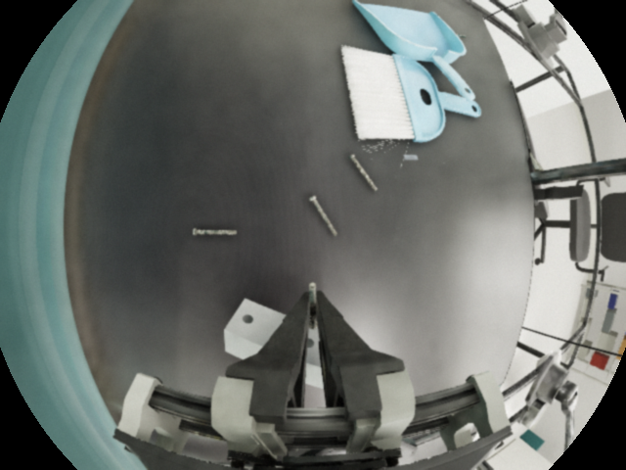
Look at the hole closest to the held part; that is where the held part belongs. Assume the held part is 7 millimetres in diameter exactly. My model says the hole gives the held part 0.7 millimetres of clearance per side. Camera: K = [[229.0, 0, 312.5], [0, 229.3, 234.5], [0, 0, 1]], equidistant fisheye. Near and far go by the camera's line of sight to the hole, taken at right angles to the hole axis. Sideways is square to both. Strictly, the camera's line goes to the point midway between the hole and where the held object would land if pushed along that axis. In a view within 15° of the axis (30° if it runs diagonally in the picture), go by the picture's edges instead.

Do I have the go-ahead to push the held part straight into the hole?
No. Tilt the held part's tail end 13.7° right and 7.3° away from the camera, pivoting on its leading end. Shift the held part 2.2 mm right and 3.9 mm towards the camera. Then push it straight in.
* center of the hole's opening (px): [308, 342]
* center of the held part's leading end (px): [313, 326]
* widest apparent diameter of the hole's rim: 11 px
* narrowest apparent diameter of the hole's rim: 9 px
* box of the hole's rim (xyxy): [303, 338, 314, 347]
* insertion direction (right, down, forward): [-0.25, 0.83, 0.50]
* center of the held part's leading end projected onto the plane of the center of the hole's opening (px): [308, 337]
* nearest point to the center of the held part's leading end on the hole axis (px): [314, 331]
